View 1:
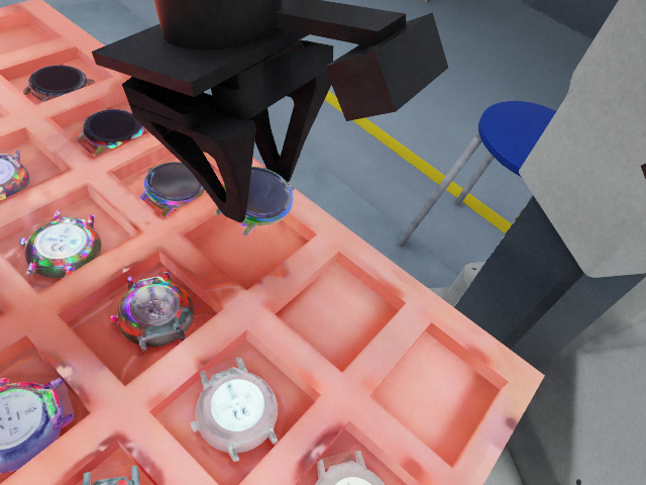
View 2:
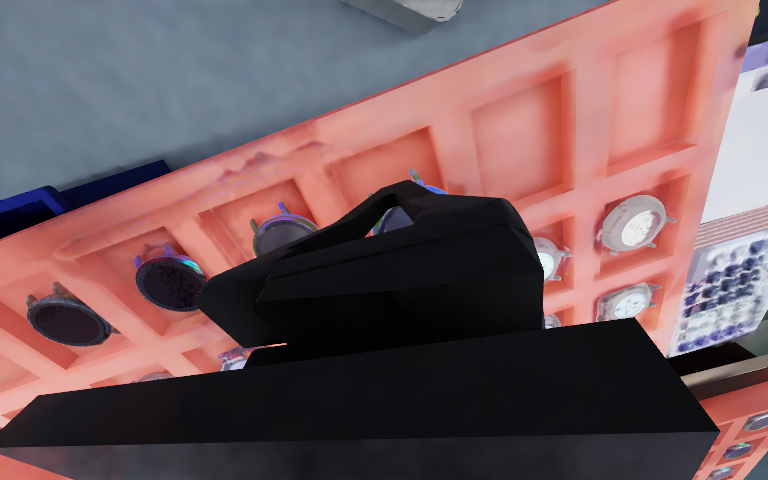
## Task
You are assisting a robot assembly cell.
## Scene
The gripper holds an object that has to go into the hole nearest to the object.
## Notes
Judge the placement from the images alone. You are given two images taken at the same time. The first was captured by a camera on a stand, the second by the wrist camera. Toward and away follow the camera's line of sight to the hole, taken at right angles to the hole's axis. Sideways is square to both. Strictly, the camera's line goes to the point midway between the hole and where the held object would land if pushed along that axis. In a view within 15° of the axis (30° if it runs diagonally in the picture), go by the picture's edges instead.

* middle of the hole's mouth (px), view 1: (252, 235)
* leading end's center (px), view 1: (256, 202)
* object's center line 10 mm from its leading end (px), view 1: (258, 192)
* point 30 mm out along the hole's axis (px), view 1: (255, 204)
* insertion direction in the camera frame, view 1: [-0.18, 0.63, 0.75]
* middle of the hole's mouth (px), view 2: (399, 201)
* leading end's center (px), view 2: (411, 225)
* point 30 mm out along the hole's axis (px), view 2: (409, 223)
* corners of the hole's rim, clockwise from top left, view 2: (327, 164), (433, 123), (458, 232), (372, 263)
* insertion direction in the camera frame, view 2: [-0.12, -0.47, 0.87]
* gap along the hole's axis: 32 mm
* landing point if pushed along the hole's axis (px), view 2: (400, 201)
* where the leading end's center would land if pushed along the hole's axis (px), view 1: (252, 236)

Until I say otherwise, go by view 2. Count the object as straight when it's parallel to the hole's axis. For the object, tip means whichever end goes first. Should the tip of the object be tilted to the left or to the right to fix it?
The tip should be tilted to the right.

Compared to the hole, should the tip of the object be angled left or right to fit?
Right.

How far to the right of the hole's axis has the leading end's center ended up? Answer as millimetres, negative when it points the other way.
1
